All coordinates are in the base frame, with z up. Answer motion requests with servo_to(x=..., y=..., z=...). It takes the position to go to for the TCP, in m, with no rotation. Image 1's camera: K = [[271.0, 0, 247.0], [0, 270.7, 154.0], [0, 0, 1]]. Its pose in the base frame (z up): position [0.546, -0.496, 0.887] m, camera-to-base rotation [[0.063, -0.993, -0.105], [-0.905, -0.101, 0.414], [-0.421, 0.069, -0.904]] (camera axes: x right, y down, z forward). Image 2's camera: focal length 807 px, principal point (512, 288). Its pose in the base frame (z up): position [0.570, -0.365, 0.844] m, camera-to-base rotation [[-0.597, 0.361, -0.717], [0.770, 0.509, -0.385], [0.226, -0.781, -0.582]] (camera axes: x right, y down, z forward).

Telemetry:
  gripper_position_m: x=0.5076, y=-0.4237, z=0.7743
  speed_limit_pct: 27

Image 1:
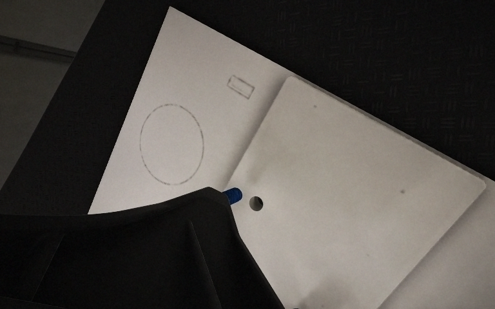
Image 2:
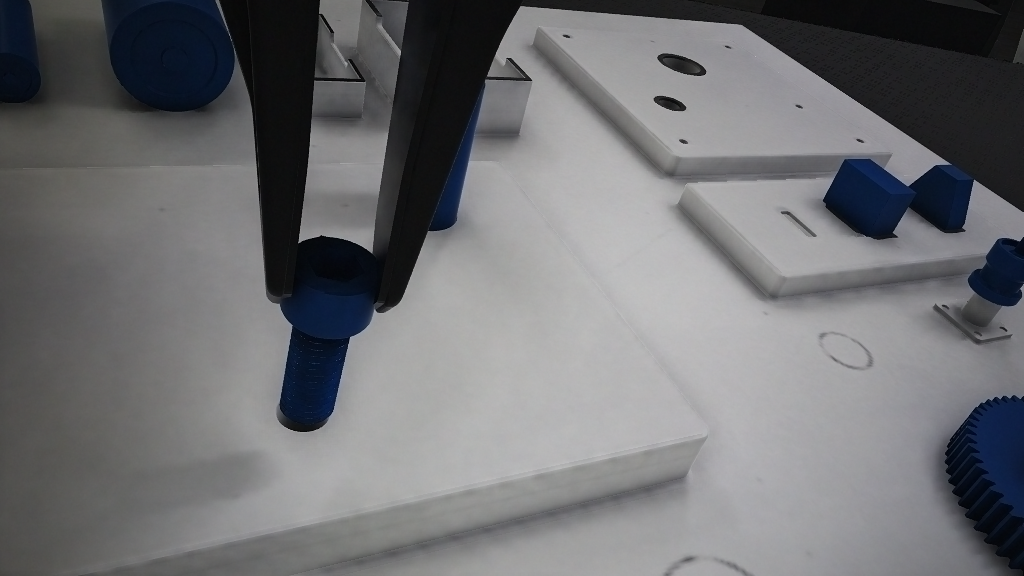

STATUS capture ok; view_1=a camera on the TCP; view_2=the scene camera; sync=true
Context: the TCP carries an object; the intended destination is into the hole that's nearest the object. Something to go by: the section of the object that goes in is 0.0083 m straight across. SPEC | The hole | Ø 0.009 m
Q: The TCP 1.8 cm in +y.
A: servo_to(x=0.5076, y=-0.4057, z=0.7743)

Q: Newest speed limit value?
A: 27%

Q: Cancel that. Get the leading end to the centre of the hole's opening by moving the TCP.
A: servo_to(x=0.5005, y=-0.4313, z=0.7621)
